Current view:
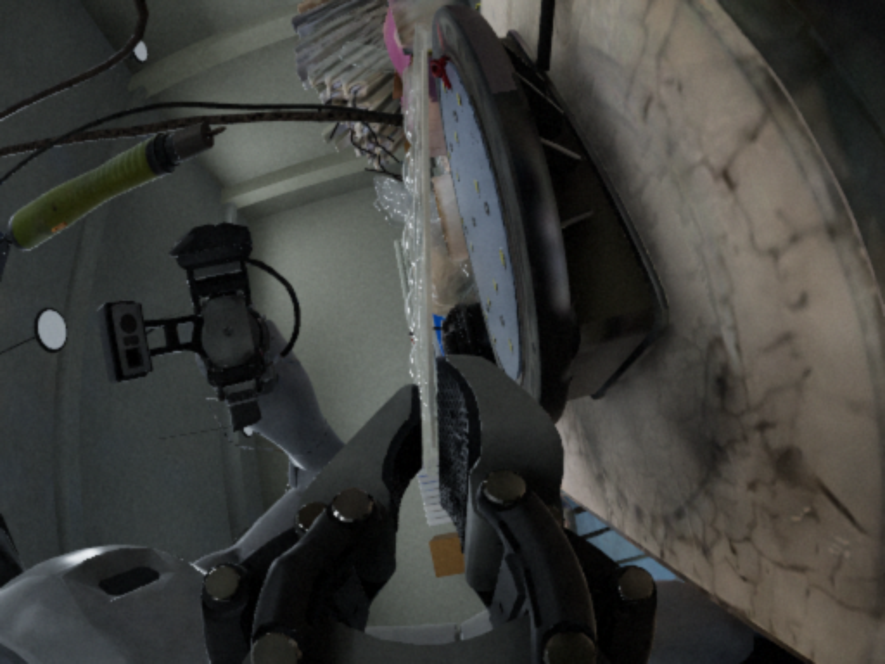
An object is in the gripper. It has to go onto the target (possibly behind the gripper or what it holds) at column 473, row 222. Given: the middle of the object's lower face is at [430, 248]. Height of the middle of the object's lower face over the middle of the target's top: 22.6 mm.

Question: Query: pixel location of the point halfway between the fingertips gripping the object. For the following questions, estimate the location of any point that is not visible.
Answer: [430, 388]

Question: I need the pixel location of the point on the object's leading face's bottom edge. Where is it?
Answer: [436, 447]

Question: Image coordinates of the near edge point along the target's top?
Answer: [498, 212]

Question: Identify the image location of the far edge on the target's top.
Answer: [461, 227]

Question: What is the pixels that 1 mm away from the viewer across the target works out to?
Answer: 0.2

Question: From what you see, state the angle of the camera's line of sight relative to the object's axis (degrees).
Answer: 90.0°

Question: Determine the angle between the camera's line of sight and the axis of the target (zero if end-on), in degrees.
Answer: 84.1°

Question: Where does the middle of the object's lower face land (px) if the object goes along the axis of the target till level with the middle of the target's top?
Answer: [479, 237]

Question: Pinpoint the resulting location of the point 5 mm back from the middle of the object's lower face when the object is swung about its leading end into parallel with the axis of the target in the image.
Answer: [420, 250]

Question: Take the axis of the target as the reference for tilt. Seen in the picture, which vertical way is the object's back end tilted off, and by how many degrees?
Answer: Up, 11.5°

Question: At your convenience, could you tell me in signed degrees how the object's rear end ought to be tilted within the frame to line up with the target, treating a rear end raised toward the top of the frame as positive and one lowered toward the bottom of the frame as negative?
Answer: -11.5°
